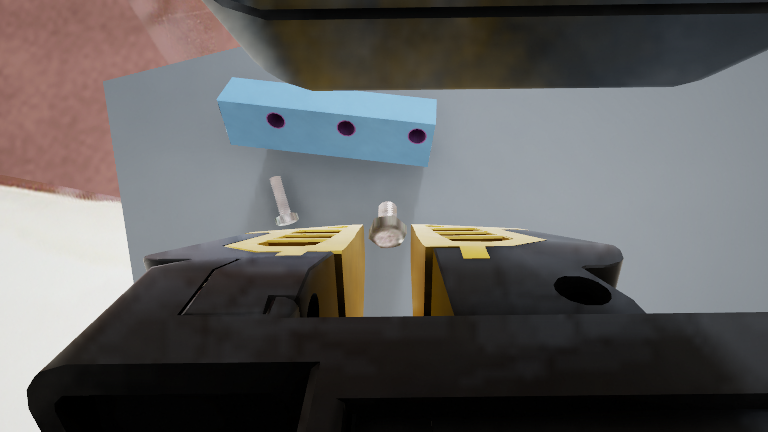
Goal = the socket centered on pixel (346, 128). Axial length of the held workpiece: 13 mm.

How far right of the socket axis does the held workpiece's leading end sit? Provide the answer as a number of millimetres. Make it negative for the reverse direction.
20

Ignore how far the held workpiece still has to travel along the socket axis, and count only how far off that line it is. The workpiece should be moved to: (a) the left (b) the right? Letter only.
a

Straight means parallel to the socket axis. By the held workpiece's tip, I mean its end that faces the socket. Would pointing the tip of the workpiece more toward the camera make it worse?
No

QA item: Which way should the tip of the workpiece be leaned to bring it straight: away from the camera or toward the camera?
The tip should be leaned 6.1° toward the camera.

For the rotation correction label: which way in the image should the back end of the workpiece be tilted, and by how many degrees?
Left, 4.5°

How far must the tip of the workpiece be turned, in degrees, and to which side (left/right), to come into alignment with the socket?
4.5 degrees, right

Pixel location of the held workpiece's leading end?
(387, 208)

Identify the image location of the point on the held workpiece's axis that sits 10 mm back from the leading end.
(387, 230)

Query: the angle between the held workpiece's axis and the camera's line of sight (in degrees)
42.9°

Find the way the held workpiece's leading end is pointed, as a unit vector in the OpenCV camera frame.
[0.01, -0.70, 0.72]

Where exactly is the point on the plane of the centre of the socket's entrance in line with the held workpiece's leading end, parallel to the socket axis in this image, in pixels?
(397, 134)
